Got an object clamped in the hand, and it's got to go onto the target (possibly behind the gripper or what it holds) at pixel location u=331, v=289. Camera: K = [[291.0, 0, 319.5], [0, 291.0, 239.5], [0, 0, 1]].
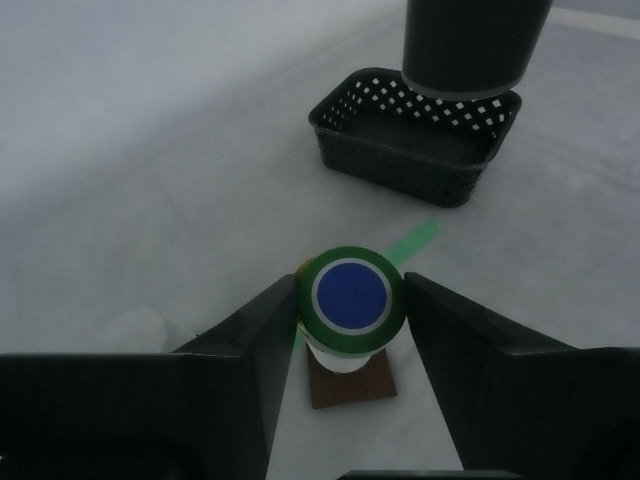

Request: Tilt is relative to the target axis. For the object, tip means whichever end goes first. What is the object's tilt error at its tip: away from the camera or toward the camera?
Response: The tip is off by 6.4° away from the camera.
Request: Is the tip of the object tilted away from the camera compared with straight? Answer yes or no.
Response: yes
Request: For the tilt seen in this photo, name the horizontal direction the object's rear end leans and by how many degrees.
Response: Right, 5.3°
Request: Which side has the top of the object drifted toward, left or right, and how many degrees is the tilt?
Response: Right, 5.3°
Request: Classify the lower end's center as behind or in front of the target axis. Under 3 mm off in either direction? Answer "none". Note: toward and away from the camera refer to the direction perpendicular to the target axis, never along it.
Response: in front
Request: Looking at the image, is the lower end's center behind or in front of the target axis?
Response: in front
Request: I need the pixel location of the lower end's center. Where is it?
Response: [349, 305]
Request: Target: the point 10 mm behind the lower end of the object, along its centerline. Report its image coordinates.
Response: [351, 296]
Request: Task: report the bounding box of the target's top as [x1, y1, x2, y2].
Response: [286, 251, 378, 335]
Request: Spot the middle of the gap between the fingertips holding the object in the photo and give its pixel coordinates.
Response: [350, 287]
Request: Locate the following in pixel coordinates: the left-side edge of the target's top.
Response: [286, 297]
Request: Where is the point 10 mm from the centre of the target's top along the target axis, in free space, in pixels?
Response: [329, 278]
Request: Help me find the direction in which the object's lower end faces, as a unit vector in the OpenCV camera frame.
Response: [0.03, 0.50, 0.86]
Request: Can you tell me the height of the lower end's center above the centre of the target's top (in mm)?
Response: 6.2 mm
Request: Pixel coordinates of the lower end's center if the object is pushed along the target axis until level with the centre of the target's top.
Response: [350, 311]
